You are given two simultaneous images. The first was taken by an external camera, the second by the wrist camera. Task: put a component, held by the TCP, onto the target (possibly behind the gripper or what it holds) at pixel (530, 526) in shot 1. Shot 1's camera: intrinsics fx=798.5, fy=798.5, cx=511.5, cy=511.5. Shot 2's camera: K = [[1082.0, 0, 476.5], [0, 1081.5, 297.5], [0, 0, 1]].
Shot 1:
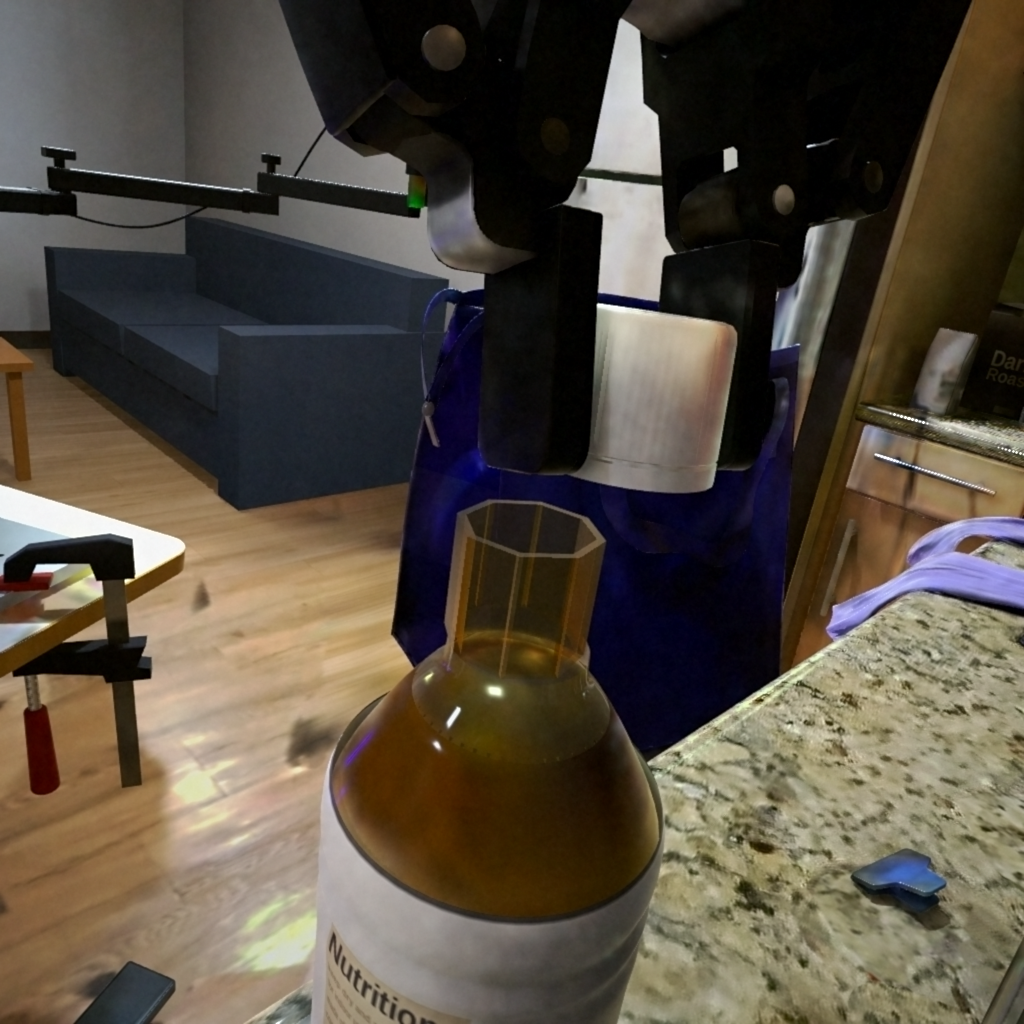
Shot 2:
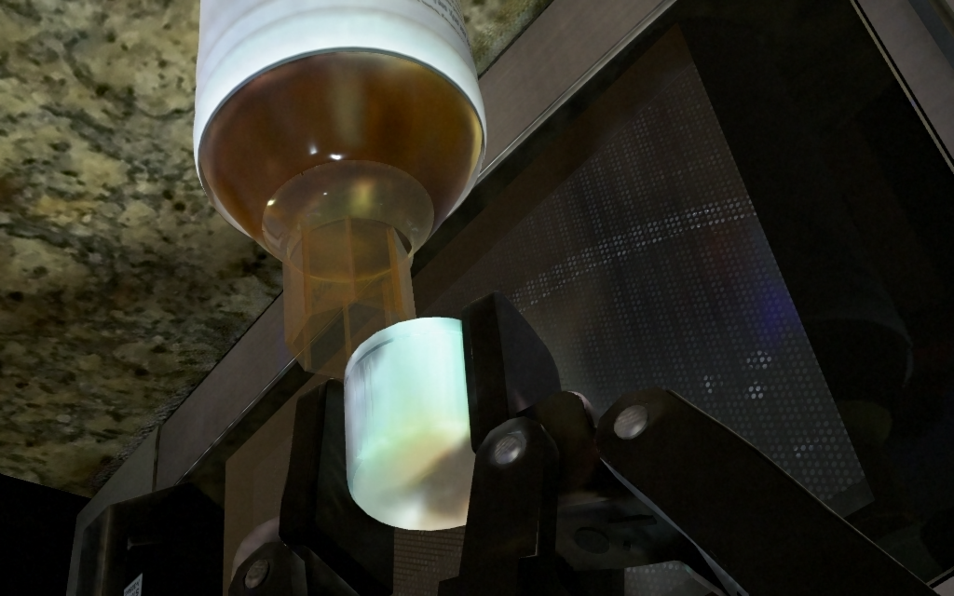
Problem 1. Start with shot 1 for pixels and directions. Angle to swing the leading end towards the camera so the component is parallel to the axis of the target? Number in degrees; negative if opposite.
-5
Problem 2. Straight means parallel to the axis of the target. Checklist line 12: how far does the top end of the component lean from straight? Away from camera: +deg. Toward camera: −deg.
5°
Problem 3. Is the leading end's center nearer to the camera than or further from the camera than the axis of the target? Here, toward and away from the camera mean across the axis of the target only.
further
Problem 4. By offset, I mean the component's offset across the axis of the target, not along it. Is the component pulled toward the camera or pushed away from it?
pushed
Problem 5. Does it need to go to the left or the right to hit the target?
left
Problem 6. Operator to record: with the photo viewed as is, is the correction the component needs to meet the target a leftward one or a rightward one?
Leftward
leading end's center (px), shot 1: (620, 466)
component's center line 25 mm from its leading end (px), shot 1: (648, 312)
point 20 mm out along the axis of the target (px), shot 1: (548, 411)
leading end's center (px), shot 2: (427, 375)
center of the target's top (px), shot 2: (352, 340)
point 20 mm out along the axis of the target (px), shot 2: (359, 428)
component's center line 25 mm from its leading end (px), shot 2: (442, 487)
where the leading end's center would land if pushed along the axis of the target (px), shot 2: (421, 324)
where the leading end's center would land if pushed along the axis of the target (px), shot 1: (607, 531)
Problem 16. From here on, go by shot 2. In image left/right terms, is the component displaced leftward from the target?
No
